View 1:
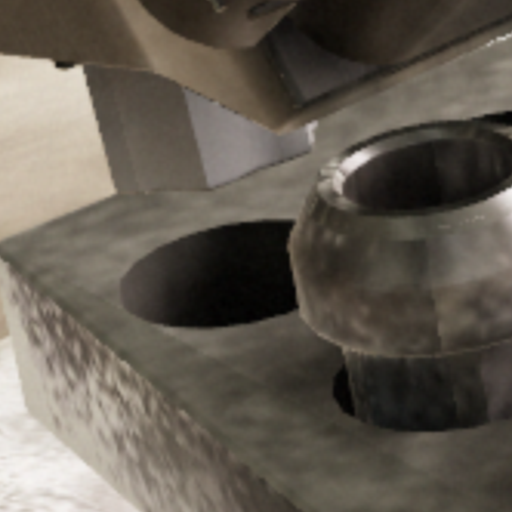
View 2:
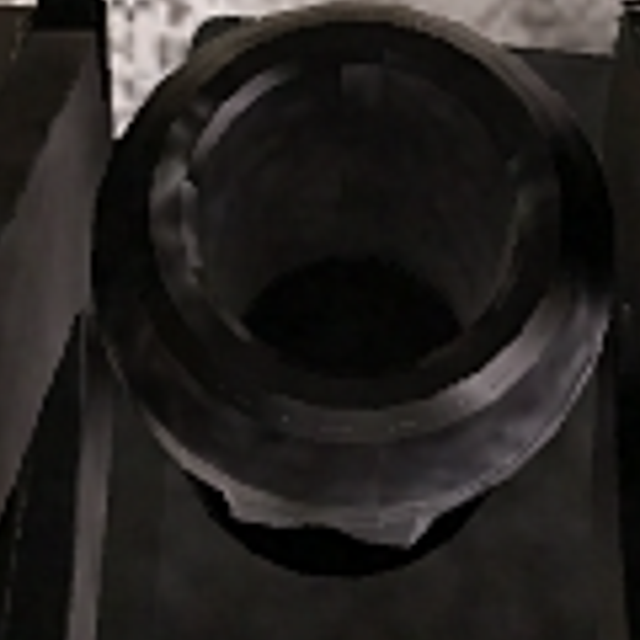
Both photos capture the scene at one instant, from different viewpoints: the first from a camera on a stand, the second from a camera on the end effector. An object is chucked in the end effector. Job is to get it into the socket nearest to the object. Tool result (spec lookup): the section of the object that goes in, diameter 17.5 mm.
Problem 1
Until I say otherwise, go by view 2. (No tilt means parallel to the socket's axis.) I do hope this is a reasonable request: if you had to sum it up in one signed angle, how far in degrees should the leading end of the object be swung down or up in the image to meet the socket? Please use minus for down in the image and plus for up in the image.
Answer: +8°
